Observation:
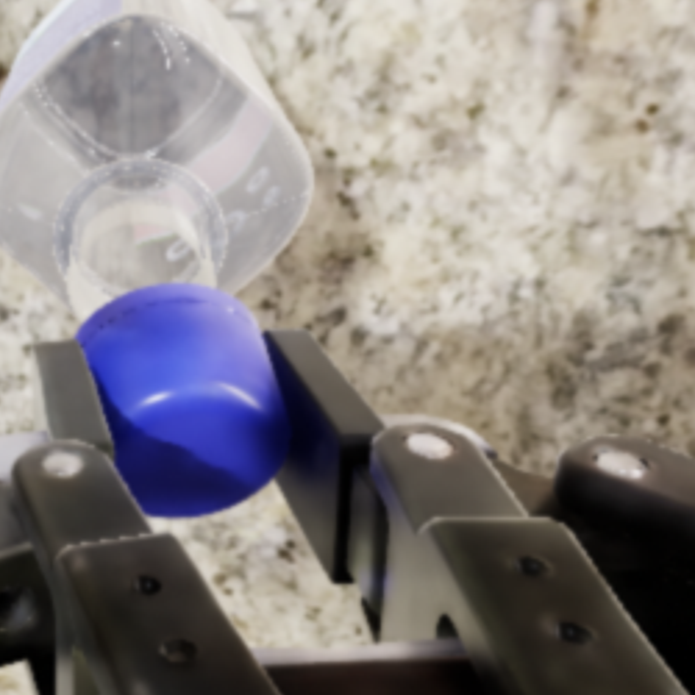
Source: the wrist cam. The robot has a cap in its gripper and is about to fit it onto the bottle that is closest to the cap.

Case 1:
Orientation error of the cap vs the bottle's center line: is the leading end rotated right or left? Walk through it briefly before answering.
Leading end at (163, 354)
20 mm back along its center line: (187, 452)
If it were straight, that would be at (168, 418)
The difference has a component of 17.3 px right
At about 7.15 px/mm, that's 17.3 / 7.15 = 2.4 mm
Its tail end leans asin(2.4 / 20) = 7° that way, so its leading end points left
So: left
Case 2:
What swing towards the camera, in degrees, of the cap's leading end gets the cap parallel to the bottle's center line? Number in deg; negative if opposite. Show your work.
If it were straight, the cap would be seen about 27° from end-on
It's seen about 46° from end-on
Its tail end leans 46 - 27 = 19° farther from the camera, so its leading end points closer to the camera
So: -19
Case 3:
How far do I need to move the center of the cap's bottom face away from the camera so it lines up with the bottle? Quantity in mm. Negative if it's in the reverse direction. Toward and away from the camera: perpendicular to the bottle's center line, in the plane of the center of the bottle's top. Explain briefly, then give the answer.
Leading end at (163, 354), bottle at (140, 284)
Gap along the axis ≈ 16.7 mm
Pushed straight on, it lands at (159, 310)
Its miss has a component of 27.6 px farther from the camera
Scale that way ≈ 5.32 px/mm
Offset = 27.6 / 5.32 = 5.2 mm
So: -5.2
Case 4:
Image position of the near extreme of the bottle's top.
(135, 214)
